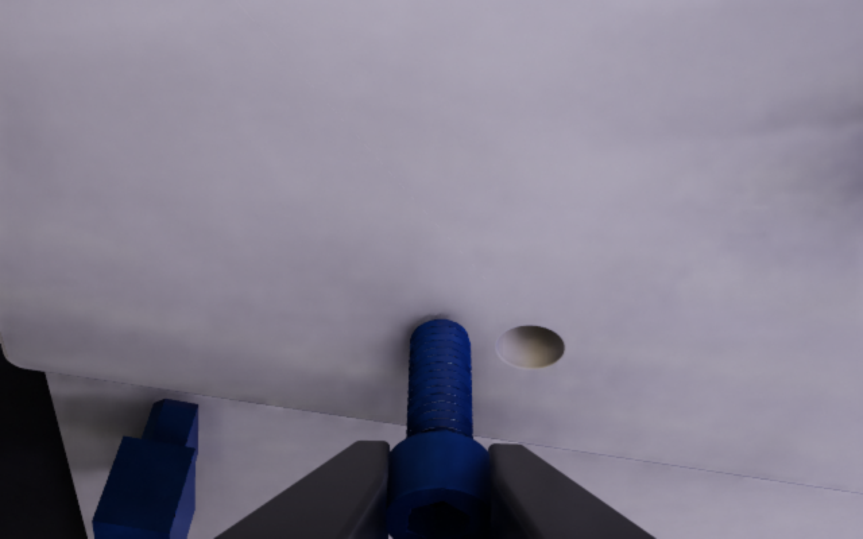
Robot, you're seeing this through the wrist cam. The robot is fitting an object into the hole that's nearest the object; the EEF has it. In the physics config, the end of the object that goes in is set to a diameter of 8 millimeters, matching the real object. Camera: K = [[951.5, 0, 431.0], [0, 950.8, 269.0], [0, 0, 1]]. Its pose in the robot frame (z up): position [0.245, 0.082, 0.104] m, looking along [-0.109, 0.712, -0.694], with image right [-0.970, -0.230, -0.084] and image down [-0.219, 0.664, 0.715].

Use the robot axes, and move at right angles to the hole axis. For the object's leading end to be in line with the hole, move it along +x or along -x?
-x

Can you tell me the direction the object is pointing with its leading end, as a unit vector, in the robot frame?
[0.05, 0.10, -0.99]

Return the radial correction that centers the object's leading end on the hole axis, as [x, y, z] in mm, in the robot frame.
[-12.4, -0.2, 0.0]

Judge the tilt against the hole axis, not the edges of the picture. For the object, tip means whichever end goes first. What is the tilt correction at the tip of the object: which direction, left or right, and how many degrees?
Right, 4°

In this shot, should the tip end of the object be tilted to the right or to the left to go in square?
It should be tilted to the right.

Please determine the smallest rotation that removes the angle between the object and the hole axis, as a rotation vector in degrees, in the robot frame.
[-6, 3, 0]

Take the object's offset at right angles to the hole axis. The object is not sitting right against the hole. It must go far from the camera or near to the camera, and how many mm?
Far from the camera, by 2.7 mm.

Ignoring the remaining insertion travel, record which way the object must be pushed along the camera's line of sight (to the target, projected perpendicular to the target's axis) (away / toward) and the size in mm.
Away, 2.7 mm

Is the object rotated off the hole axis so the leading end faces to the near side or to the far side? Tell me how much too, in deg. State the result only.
5° to the far side
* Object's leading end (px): (440, 341)
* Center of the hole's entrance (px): (530, 348)
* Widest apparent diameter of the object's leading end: 61 px
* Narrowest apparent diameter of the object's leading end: 43 px
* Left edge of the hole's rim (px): (497, 346)
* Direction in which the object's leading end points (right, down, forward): [0.01, -0.65, 0.76]
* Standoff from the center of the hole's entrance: 1.9 mm
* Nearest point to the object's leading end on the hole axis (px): (530, 359)
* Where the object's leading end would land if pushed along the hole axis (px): (441, 330)
